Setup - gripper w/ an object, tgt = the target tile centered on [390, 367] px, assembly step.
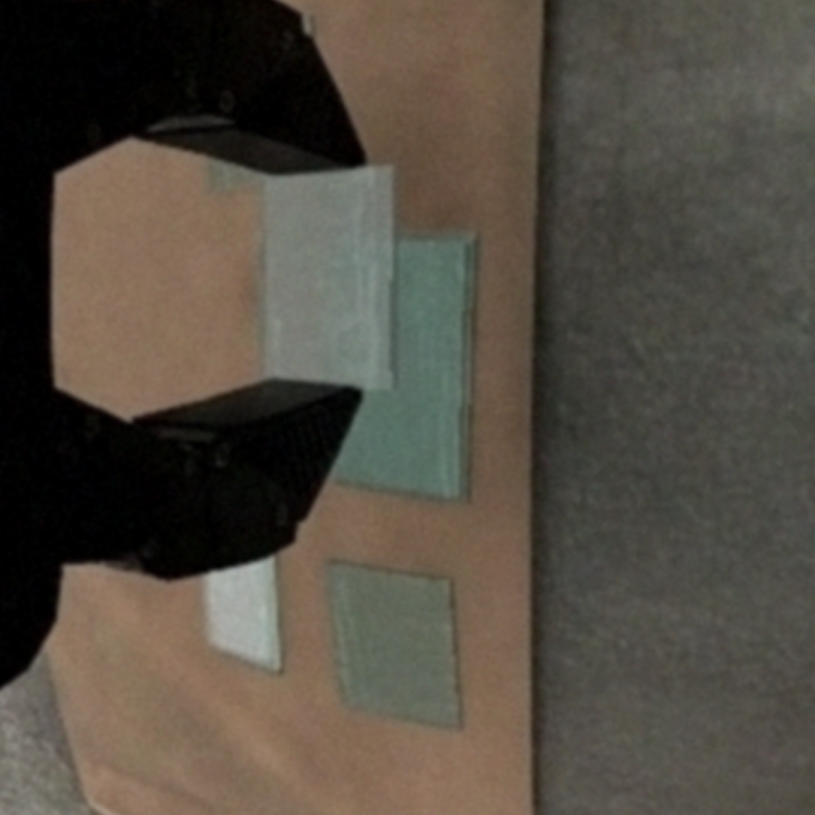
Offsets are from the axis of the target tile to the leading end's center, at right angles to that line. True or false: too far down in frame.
False

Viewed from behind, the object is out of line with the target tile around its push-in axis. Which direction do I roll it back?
Clockwise

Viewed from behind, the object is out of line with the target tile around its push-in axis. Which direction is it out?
Counterclockwise

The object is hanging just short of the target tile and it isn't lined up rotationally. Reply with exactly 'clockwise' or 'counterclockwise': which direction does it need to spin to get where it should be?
clockwise

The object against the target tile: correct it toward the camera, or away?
toward the camera

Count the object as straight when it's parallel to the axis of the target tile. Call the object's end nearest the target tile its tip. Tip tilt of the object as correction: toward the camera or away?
As correction, the tip should be tilted 4° away from the camera.

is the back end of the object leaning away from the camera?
yes

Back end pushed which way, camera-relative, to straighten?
Toward the camera.
